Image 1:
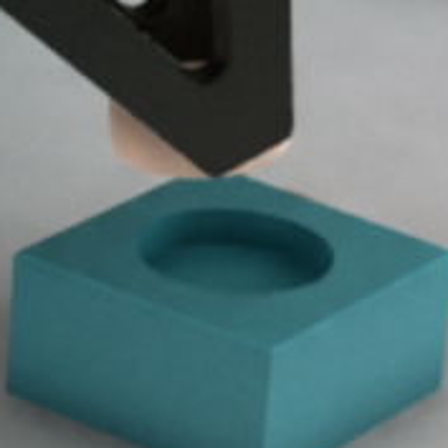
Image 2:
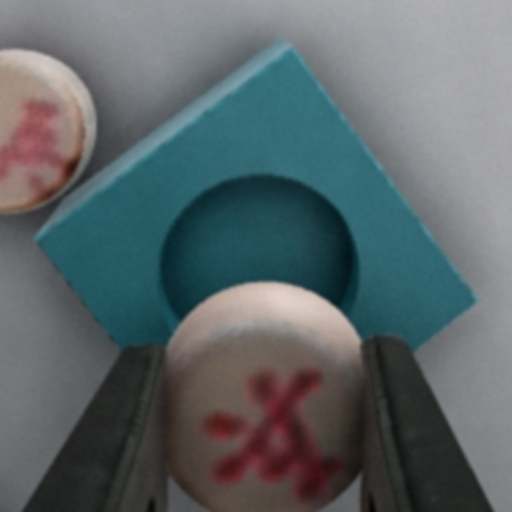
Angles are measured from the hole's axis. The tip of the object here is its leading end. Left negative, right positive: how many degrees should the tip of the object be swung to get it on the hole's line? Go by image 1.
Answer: -6°
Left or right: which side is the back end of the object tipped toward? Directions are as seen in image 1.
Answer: Left
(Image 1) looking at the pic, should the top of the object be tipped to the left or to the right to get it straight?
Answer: right
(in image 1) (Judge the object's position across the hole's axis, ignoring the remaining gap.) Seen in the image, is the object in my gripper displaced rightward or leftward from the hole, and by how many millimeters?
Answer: Leftward, 6.2 mm
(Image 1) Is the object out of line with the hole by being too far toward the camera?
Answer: Yes
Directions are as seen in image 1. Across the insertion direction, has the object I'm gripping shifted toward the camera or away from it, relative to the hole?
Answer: It has shifted toward the camera.
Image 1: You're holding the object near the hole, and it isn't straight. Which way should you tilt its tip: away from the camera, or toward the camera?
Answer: away
